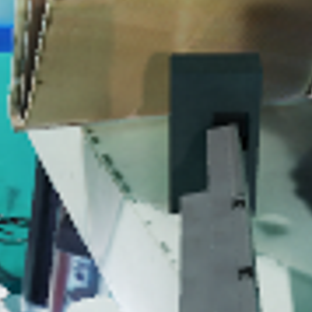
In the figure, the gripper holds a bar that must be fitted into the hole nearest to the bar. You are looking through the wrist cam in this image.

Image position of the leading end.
(224, 141)
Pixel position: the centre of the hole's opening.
(230, 131)
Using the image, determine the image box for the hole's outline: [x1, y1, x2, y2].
[211, 113, 249, 149]
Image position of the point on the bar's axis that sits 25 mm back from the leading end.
(227, 175)
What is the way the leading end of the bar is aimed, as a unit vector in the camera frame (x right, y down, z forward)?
[0.01, -0.42, 0.91]
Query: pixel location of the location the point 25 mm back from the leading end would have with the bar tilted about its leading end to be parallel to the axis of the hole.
(228, 174)
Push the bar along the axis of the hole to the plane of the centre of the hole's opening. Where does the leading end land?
(223, 126)
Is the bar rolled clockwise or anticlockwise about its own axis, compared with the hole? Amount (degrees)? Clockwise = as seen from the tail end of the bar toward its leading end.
Hard to tell from this view: probably between 9 degrees clockwise and 20 degrees anticlockwise. I'd look again from closer, or from another side.
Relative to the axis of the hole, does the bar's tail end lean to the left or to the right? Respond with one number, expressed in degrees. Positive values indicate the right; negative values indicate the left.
-1
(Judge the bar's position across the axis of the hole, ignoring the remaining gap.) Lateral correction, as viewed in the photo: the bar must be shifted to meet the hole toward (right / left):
Right
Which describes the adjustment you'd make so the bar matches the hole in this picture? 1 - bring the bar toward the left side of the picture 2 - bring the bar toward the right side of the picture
2
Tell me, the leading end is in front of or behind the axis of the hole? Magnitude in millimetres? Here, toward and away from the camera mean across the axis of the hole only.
2.9 mm in front
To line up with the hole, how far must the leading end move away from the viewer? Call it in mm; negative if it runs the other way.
2.9
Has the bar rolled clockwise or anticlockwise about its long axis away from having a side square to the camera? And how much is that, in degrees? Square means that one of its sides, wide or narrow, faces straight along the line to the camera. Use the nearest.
Hard to tell from this view: somewhere between 7 degrees clockwise and 21 degrees anticlockwise. A closer look or another angle would help.
